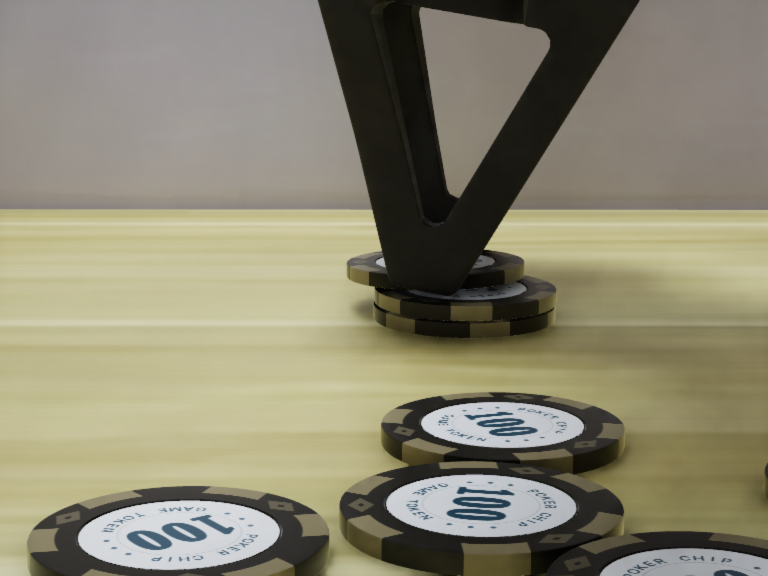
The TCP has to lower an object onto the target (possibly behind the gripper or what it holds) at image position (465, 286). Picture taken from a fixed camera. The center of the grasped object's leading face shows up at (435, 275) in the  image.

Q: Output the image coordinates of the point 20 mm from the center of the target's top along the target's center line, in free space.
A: (466, 197)

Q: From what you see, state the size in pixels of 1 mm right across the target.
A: 4.5

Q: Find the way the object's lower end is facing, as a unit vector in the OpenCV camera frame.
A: [0.01, 0.98, 0.17]

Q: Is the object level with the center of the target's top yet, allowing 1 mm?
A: Yes

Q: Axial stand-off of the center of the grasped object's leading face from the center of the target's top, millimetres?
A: 1 mm

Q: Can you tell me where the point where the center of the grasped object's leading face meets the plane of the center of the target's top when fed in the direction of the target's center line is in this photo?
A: (435, 278)

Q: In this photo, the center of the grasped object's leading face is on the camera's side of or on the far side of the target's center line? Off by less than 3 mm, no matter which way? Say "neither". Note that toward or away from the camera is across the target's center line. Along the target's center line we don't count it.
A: Far side

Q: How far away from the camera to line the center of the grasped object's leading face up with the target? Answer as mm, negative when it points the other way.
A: -9

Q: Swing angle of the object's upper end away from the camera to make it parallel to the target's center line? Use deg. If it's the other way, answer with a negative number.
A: -1

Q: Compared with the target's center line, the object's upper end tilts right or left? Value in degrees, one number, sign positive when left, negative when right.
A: 1

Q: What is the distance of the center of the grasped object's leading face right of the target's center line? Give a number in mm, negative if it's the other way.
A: -7

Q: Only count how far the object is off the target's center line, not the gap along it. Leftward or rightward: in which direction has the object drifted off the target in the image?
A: Leftward
